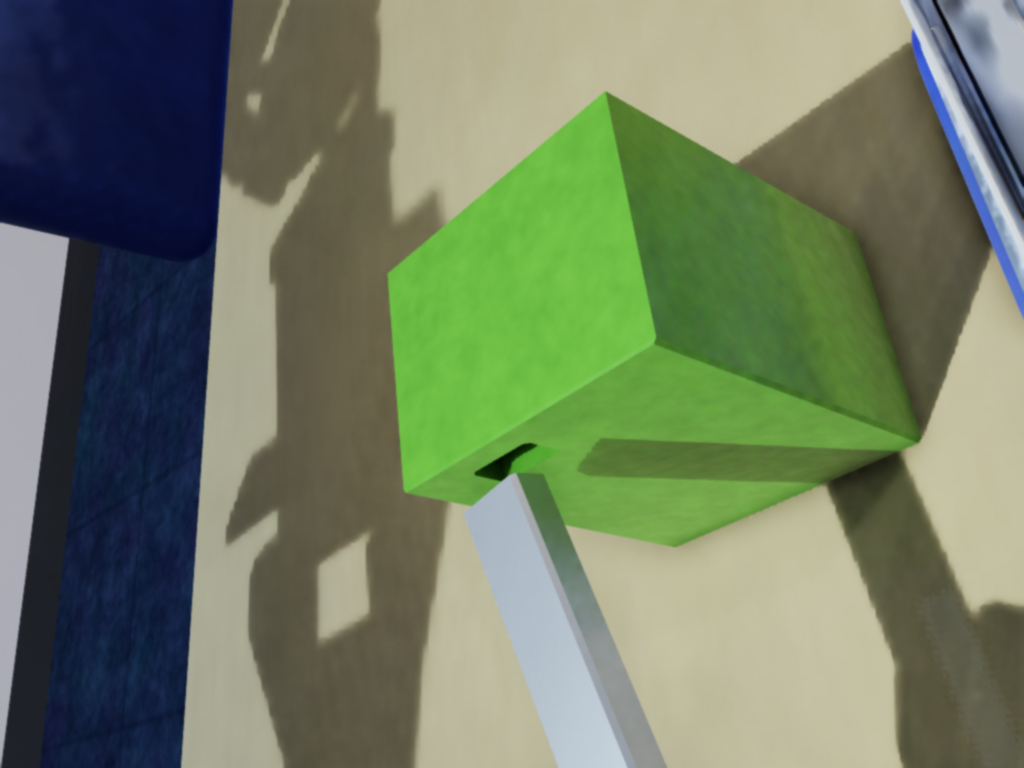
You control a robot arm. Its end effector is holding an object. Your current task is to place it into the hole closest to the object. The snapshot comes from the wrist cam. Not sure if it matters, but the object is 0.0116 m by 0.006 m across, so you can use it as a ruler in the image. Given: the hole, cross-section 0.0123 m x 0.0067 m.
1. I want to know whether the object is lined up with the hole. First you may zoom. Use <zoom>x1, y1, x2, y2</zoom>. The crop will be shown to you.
<zoom>270, 198, 840, 768</zoom>
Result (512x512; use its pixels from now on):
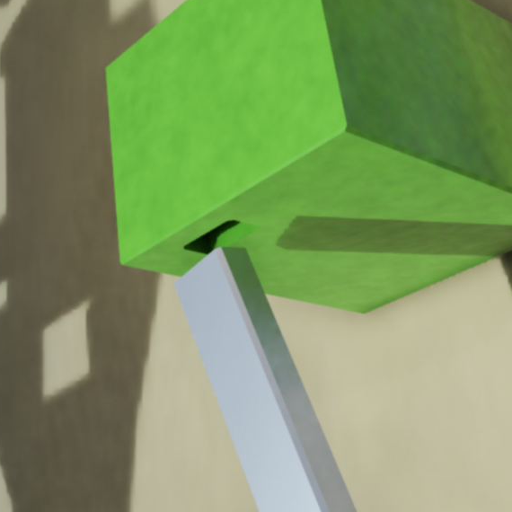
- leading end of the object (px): [207, 266]
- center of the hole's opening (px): [220, 237]
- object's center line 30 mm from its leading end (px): [282, 455]
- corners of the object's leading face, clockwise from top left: [170, 285], [217, 246], [245, 247], [198, 285]
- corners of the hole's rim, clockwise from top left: [180, 248], [230, 219], [262, 227], [211, 255]
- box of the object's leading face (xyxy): [170, 246, 245, 285]
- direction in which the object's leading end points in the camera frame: [-0.35, -0.82, 0.45]
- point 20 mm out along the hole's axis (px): [236, 359]
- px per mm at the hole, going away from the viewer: 2.5
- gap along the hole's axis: 6.6 mm
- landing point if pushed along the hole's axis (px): [203, 227]
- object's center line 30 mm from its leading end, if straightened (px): [232, 468]

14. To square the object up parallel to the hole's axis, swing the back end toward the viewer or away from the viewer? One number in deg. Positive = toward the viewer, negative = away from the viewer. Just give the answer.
0

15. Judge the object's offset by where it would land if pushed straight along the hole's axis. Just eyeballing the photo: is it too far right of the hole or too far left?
It's too far left.

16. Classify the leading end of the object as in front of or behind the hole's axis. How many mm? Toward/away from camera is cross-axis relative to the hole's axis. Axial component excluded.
in front, 4.9 mm

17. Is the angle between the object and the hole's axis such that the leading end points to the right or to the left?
left
